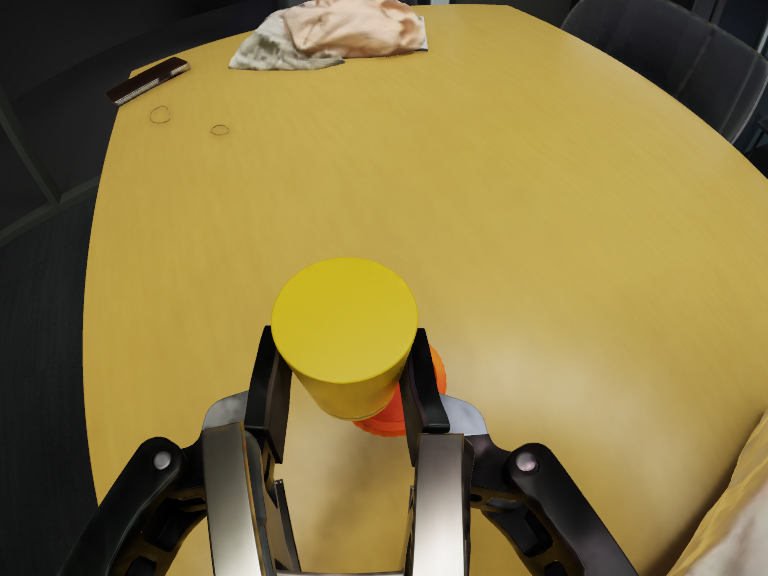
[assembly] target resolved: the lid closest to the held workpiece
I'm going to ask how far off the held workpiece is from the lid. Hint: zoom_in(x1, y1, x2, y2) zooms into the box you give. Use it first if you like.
zoom_in(230, 250, 490, 510)
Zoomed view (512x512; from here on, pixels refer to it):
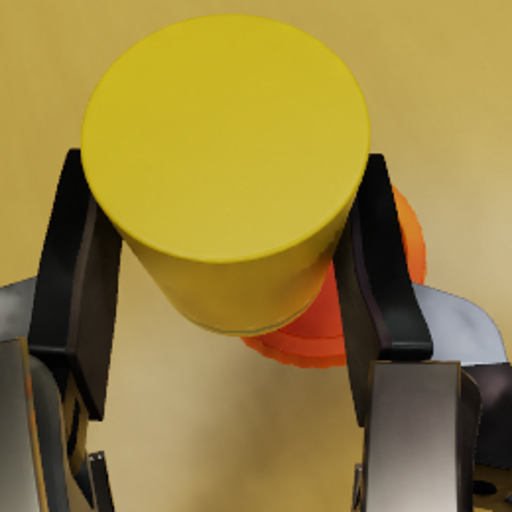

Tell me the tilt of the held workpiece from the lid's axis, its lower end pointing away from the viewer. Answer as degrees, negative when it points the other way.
-1

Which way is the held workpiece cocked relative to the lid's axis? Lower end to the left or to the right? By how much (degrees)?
1 degree left

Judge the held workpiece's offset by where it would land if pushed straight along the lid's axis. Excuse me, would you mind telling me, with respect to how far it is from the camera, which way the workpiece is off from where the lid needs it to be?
Too near the camera
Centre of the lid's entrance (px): (317, 251)
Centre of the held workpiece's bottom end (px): (241, 254)
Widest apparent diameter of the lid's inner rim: 178 px
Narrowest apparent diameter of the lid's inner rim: 162 px
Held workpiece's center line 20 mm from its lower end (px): (235, 212)
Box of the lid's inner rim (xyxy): [228, 172, 406, 337]
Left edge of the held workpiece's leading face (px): (155, 257)
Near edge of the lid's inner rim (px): (324, 337)
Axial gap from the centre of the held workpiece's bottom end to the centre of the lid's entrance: 13.7 mm
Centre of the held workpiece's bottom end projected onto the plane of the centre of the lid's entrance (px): (246, 277)
